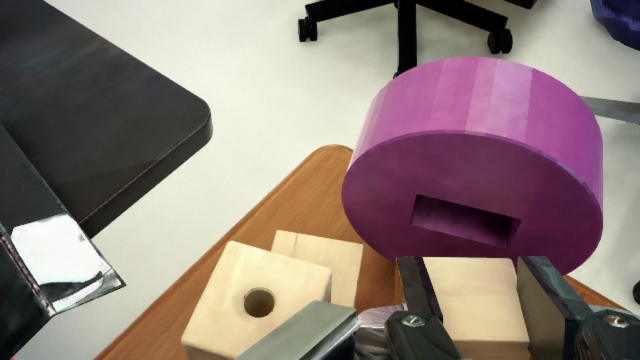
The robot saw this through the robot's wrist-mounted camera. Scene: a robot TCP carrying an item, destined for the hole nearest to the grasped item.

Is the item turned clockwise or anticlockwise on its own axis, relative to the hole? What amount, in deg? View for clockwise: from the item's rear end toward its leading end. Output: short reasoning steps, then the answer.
Across its leading end, its midline runs from (408, 271) to (507, 272)
Matched to the hole, that would run from (408, 269) to (506, 275)
So it's rolled about 4° anticlockwise
Answer: 4 degrees anticlockwise
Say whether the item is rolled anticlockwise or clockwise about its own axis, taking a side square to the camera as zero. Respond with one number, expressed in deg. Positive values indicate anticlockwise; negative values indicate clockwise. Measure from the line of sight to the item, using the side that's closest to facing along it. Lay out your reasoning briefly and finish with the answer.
Across its leading end, its midline runs from (408, 271) to (507, 272)
Square to the camera, that would run from (409, 279) to (508, 264)
So it's rolled about 14° clockwise
Answer: -14
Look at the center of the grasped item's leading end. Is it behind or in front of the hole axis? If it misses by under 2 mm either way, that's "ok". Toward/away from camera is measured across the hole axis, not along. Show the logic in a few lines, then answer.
Leading end at (457, 272), hole at (463, 221)
Gap along the axis ≈ 13.4 mm
Pushed straight in, it lands at (463, 236)
Its miss has a component of 14.4 px away from the viewer
Scale that way ≈ 1.88 px/mm
Offset = 14.4 / 1.88 = 7.7 mm
Answer: behind
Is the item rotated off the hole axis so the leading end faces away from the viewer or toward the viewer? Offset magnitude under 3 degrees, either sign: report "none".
away
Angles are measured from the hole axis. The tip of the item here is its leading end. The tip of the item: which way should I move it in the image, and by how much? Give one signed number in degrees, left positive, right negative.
-15°
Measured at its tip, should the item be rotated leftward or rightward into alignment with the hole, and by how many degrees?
Rightward, 15°
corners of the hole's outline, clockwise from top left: (416, 193), (522, 219), (507, 249), (409, 224)
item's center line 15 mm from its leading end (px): (465, 313)
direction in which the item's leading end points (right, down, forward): [0.03, -0.66, 0.75]
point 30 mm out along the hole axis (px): (448, 307)
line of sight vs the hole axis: 53 degrees
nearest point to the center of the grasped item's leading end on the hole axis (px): (456, 258)
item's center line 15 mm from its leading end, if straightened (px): (450, 316)
